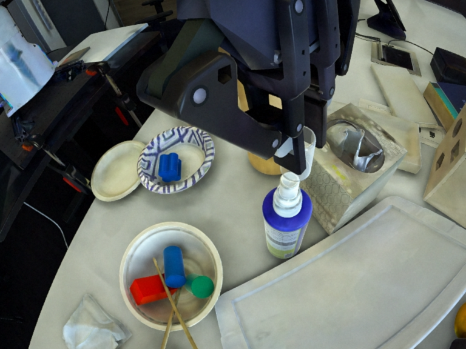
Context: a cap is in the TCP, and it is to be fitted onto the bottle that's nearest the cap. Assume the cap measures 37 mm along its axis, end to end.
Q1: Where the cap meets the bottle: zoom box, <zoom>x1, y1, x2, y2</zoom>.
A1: <zoom>240, 110, 340, 210</zoom>
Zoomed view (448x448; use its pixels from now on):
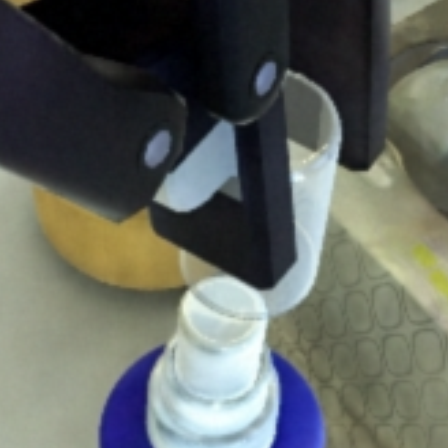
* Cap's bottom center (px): (248, 259)
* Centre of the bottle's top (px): (222, 311)
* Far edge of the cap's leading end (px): (252, 202)
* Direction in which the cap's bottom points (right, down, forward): [0.15, 0.50, 0.85]
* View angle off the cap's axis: 32°
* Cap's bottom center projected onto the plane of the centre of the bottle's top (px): (243, 314)

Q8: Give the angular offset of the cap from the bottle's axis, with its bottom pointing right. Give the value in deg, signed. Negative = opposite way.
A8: -1

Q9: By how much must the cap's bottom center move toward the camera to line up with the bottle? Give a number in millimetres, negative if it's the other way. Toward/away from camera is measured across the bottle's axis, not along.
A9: -0.2

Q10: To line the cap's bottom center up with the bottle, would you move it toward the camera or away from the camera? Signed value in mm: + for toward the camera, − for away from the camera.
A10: -0.2
